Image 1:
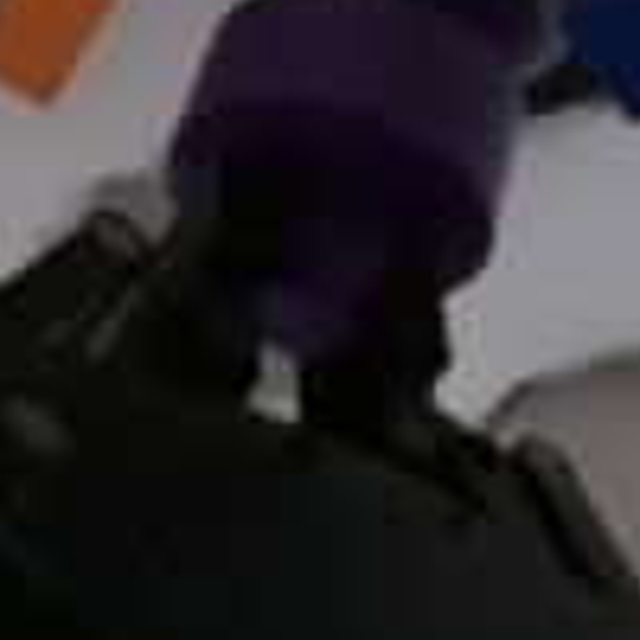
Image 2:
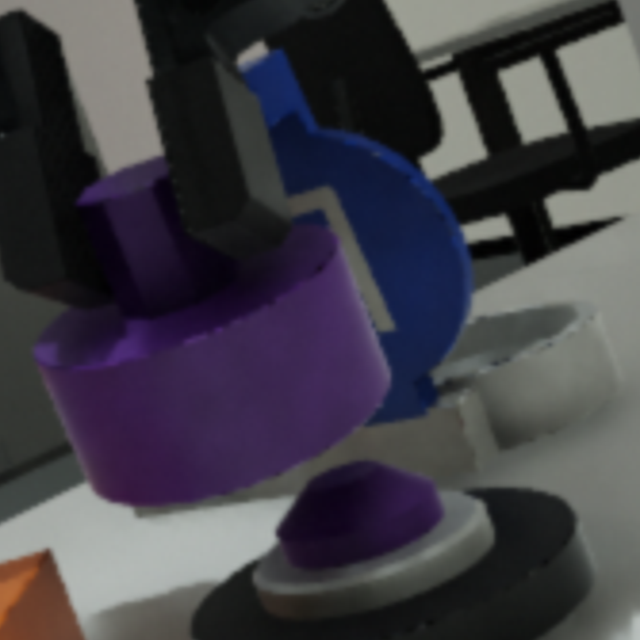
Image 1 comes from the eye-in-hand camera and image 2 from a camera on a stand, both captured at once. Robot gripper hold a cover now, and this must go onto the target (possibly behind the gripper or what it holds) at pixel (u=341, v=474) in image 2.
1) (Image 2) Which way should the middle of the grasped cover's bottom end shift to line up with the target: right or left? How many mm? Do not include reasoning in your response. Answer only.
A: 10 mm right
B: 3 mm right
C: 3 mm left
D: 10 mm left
A
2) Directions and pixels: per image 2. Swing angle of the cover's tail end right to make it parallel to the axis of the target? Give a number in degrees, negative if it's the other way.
1
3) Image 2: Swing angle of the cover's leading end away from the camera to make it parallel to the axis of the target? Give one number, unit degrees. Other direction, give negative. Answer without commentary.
-9
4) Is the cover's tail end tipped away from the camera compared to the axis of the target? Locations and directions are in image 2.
no
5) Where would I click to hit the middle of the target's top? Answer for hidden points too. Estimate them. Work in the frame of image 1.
(460, 44)
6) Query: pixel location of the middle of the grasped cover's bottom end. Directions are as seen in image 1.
(363, 91)
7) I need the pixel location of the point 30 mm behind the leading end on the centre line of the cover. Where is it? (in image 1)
(298, 299)
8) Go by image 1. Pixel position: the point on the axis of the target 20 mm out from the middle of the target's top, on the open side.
(438, 157)
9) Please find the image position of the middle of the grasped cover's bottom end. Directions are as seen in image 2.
(236, 425)
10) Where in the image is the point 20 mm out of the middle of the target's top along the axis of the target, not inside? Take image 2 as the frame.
(284, 321)
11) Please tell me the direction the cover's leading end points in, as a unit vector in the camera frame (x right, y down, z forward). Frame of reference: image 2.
[0.39, 0.90, 0.21]
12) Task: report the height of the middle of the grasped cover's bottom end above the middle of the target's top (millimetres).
11 mm
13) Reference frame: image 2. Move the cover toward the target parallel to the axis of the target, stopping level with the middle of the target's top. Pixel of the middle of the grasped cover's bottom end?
(267, 506)
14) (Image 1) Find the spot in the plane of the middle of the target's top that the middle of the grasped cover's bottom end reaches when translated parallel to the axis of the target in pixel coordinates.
(378, 34)
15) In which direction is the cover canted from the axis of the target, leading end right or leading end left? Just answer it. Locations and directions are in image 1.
right
